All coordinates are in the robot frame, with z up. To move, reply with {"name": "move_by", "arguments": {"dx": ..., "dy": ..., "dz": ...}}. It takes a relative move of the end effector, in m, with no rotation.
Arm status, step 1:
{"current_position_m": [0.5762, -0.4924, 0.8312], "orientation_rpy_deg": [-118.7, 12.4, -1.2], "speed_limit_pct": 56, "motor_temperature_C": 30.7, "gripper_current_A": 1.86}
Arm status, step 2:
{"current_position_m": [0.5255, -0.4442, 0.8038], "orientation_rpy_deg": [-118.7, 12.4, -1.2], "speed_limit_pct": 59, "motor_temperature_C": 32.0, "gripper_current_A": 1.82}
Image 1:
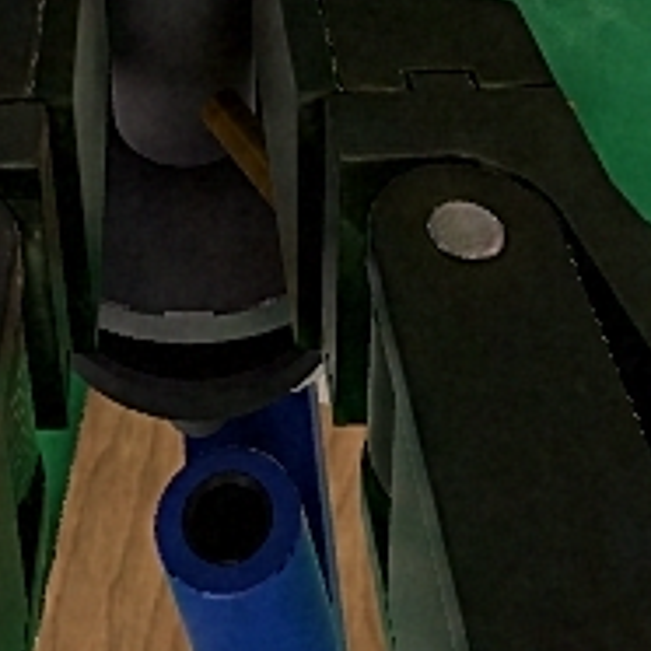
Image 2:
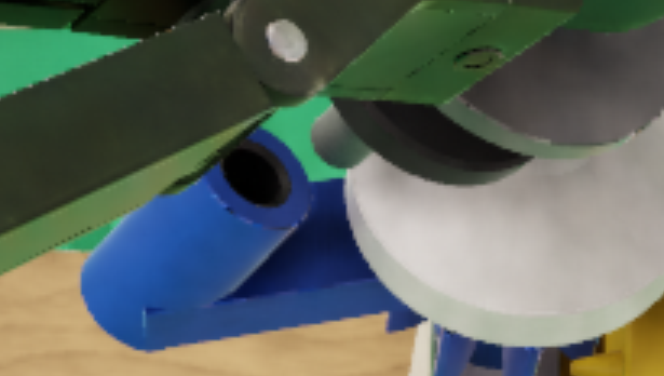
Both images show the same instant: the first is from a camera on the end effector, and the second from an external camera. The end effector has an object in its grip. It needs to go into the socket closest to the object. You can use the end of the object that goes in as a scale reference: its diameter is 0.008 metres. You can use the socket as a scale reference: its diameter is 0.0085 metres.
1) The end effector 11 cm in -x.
{"name": "move_by", "arguments": {"dx": -0.1100, "dy": 0.0000, "dz": 0.0000}}
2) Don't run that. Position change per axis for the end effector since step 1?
[-0.0507, 0.0482, -0.0274]
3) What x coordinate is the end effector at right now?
0.5255
